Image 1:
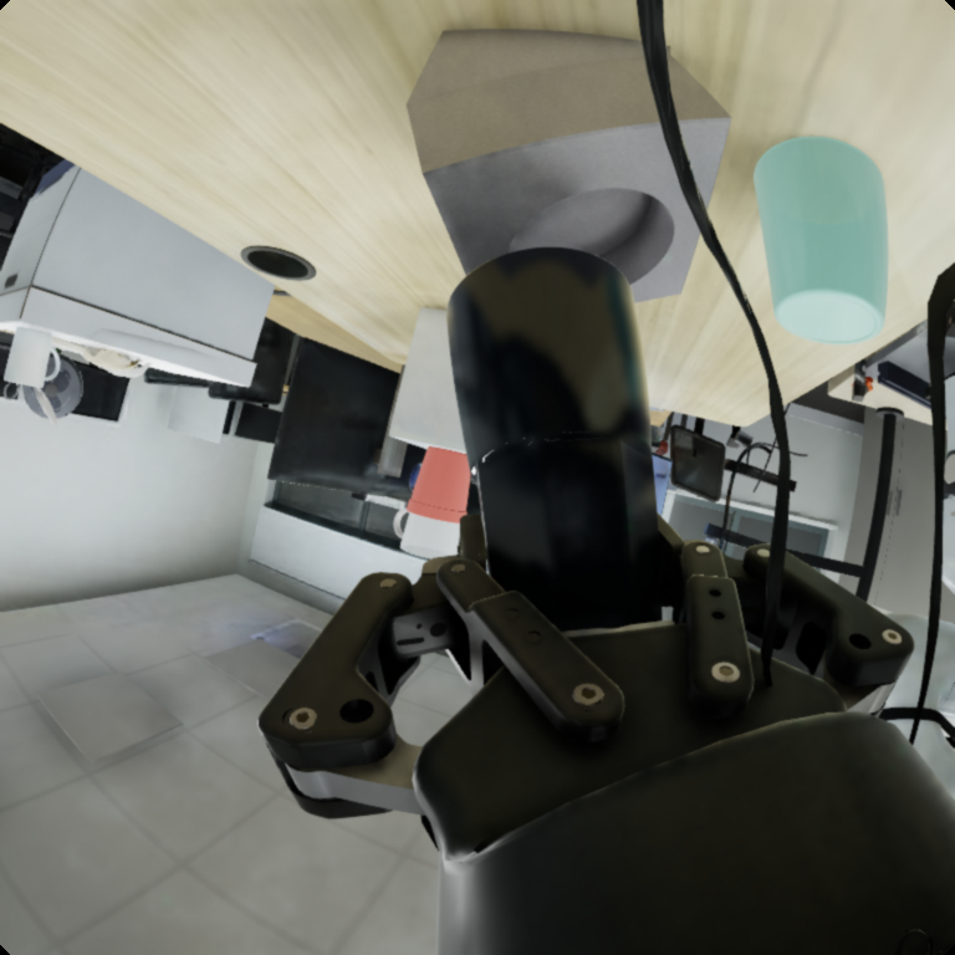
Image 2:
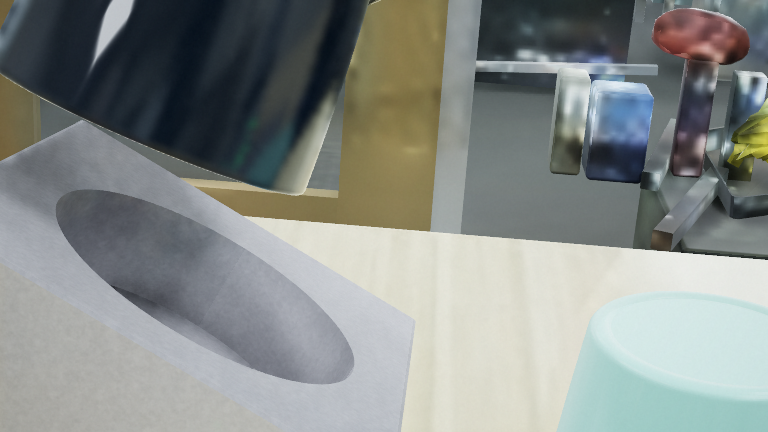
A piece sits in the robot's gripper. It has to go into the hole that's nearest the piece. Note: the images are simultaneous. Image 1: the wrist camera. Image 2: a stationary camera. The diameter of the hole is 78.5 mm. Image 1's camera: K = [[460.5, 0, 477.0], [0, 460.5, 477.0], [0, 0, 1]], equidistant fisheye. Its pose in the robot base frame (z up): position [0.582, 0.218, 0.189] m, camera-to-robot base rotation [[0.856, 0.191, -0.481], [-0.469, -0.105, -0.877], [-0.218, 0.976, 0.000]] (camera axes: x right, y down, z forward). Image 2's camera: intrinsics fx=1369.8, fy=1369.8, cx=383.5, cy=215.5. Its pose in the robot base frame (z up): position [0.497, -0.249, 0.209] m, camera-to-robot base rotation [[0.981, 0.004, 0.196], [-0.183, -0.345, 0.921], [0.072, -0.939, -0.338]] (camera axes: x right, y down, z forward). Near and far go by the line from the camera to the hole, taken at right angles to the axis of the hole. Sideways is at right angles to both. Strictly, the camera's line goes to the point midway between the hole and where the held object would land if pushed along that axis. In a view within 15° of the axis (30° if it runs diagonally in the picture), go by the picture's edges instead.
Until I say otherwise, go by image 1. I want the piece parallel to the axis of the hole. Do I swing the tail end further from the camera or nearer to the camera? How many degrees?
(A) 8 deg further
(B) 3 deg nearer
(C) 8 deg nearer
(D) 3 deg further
A
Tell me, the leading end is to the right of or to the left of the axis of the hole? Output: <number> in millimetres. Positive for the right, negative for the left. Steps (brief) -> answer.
Leading end at (540, 313), hole at (591, 252)
Gap along the axis ≈ 24.3 mm
Pushed straight in, it lands at (525, 268)
Its miss has a component of 67.4 px to the left
Scale that way ≈ 2.27 px/mm
Offset = 67.4 / 2.27 = 29.7 mm
Final answer: -29.7
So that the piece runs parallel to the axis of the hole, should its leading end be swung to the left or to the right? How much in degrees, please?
6 deg left
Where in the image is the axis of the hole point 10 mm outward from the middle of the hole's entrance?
(599, 270)
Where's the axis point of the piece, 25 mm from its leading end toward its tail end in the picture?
(548, 363)
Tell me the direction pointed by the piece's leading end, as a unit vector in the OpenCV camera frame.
[-0.05, -0.95, 0.32]
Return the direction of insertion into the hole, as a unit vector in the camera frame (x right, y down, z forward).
[-0.20, -0.95, 0.22]
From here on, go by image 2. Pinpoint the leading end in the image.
(148, 127)
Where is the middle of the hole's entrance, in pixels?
(209, 282)
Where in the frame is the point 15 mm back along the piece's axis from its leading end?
(174, 67)
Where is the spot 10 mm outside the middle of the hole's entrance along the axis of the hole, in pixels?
(231, 246)
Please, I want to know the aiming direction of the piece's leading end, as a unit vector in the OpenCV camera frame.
[-0.41, 0.91, 0.09]
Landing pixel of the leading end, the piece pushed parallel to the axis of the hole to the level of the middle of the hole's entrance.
(98, 215)
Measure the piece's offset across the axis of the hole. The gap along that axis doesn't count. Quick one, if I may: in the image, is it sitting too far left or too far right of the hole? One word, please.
left
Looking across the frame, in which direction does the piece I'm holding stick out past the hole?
To the left.
